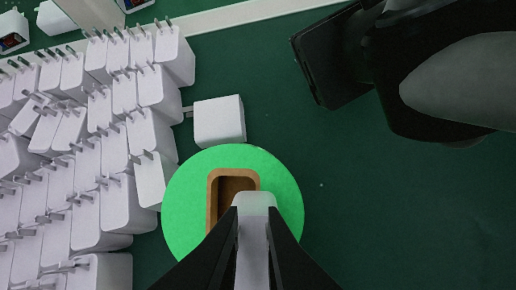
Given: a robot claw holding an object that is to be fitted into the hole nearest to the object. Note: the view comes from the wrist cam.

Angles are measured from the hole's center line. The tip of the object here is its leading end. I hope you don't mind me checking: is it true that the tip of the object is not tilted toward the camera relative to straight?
No
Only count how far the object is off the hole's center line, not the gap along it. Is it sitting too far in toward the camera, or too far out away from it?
Too far out away from it
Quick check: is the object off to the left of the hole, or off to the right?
It's off to the right.
